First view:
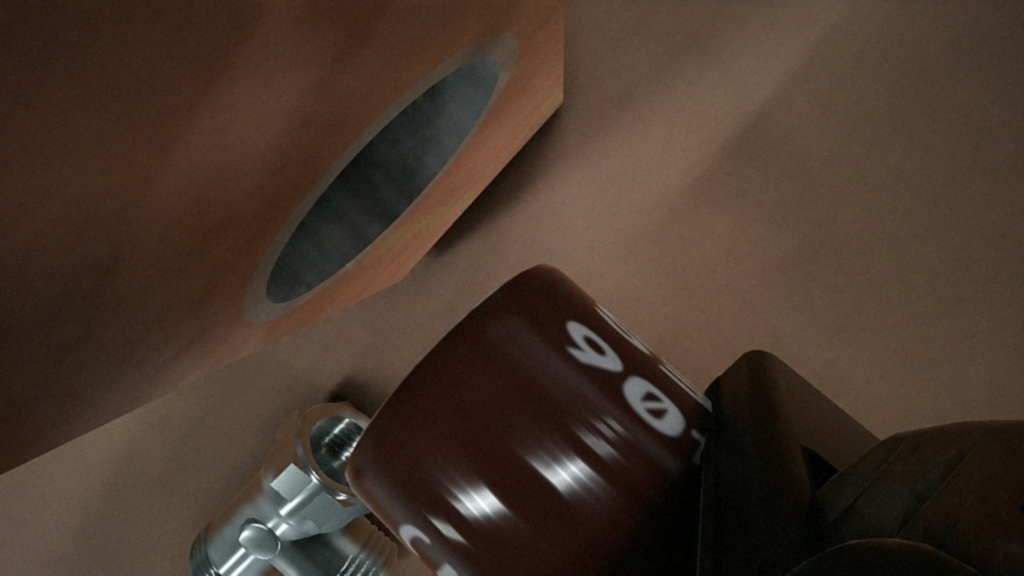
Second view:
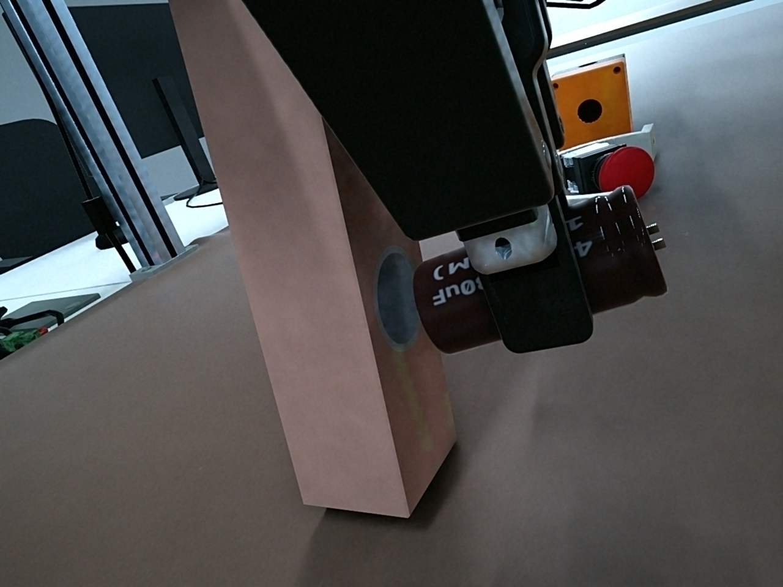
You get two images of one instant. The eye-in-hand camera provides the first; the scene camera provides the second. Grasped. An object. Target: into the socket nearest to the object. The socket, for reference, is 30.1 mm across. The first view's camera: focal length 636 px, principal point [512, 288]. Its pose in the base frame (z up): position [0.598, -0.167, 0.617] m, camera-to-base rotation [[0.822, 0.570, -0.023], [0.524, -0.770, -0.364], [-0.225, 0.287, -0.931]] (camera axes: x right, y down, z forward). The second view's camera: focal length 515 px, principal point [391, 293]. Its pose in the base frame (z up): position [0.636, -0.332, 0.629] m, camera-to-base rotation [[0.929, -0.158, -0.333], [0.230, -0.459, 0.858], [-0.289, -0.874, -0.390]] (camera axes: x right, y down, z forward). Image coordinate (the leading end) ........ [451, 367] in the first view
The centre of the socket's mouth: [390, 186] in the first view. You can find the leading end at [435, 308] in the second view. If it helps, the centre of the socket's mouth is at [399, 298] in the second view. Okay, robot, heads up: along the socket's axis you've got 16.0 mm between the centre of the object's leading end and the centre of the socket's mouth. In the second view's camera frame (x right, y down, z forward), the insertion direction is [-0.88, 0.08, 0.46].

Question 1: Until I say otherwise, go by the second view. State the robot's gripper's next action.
Swing the object's rear end 13 deg toward the bottom of the picture, pivoting on its leading end. Shift the object 4 mm toward the top of the picture and 9 mm away from the viewer. Then push it straight in.
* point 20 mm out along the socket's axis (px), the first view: [545, 331]
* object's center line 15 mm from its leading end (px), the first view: [563, 474]
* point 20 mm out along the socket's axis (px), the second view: [457, 293]
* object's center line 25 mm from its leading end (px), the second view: [515, 282]
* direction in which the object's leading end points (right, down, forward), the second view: [-0.84, 0.30, 0.45]
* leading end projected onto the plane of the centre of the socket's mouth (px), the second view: [388, 312]
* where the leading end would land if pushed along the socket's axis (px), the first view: [332, 257]
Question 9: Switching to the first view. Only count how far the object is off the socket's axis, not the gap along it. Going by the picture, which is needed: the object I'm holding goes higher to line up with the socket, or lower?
higher
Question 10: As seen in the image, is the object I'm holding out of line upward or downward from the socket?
downward
